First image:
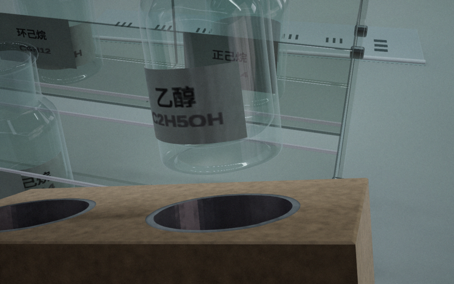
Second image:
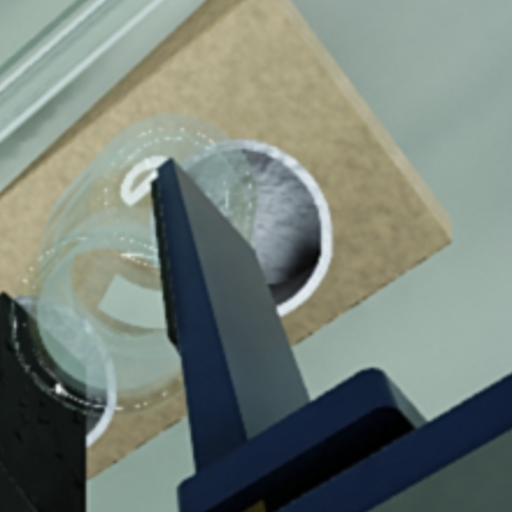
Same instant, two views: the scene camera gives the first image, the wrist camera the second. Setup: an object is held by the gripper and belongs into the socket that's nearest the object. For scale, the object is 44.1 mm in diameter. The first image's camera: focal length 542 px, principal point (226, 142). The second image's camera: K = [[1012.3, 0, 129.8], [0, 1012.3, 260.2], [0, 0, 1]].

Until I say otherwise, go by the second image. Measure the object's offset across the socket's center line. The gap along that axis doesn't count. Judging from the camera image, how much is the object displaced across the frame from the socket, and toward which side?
15 mm toward the left
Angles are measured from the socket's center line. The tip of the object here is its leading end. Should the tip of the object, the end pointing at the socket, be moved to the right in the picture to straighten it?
Yes
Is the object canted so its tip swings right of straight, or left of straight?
Left
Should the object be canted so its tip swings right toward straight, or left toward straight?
Right
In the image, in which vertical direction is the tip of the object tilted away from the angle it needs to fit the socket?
Up
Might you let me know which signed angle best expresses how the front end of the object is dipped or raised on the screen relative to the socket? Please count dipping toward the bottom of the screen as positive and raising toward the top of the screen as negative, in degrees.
-7°
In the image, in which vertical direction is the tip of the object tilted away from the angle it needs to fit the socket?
Up
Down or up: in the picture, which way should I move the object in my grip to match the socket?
down
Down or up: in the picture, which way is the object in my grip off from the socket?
up
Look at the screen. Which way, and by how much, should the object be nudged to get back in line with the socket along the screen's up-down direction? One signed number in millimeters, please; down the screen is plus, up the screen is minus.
+11 mm
